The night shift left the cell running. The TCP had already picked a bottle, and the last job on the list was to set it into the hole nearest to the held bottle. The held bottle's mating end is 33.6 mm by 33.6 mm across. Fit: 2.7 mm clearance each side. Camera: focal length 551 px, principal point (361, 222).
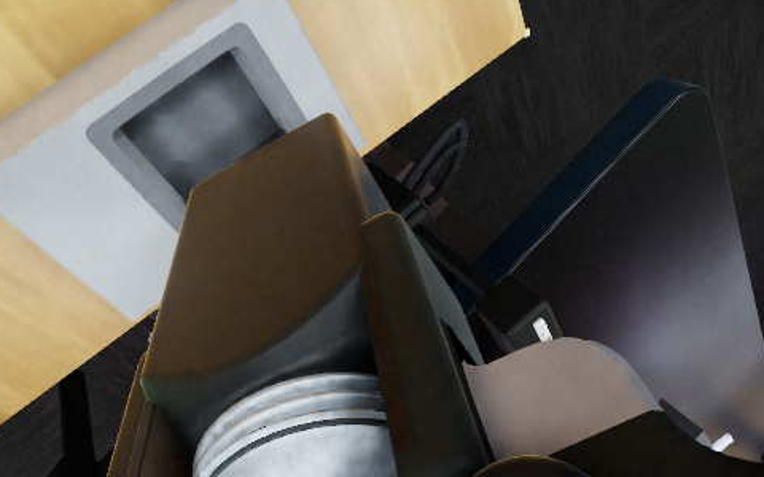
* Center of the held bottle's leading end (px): (301, 210)
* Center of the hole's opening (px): (220, 146)
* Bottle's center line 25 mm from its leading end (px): (308, 284)
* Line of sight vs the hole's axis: 24.6 degrees
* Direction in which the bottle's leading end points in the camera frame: [-0.14, -0.52, 0.84]
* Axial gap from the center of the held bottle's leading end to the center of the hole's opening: 42.8 mm
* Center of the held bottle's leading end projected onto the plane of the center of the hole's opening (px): (241, 143)
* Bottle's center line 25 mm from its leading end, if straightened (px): (355, 271)
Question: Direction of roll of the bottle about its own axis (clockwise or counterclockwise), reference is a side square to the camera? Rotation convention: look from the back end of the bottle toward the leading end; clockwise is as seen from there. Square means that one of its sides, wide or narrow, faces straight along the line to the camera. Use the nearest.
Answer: Counterclockwise
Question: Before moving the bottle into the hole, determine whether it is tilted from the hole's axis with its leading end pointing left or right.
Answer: Right
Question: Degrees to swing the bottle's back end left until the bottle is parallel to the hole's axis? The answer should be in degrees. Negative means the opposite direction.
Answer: -19.4
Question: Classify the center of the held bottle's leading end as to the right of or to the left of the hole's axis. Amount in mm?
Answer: 5.6 mm right
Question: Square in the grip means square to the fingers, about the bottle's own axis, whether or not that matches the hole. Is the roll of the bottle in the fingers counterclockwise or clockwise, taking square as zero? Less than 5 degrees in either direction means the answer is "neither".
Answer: neither
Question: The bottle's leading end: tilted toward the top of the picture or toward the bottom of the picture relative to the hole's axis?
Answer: Up
